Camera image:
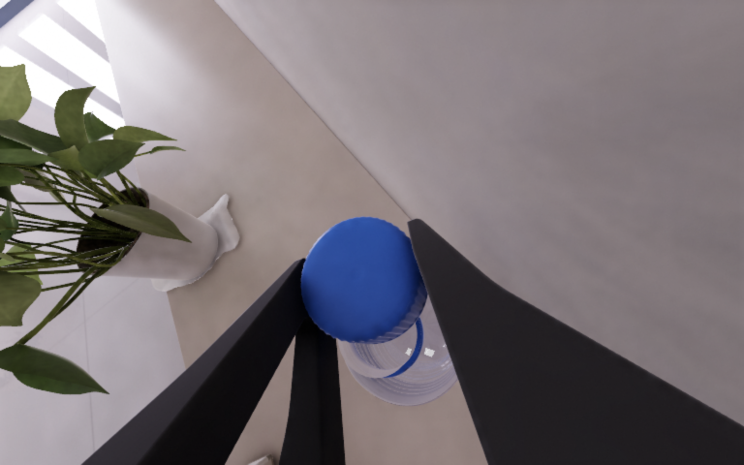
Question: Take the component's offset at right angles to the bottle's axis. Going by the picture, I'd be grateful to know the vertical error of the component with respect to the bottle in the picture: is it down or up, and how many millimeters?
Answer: Up, 13.2 mm

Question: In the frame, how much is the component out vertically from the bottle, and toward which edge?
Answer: 13.2 mm, toward the top edge

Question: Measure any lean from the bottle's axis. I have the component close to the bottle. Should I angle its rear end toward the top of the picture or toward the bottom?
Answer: Bottom

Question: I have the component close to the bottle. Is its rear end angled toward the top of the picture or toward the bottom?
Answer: Top

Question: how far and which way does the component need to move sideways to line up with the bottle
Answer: 5.1 mm left

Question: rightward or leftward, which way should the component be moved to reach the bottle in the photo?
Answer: leftward
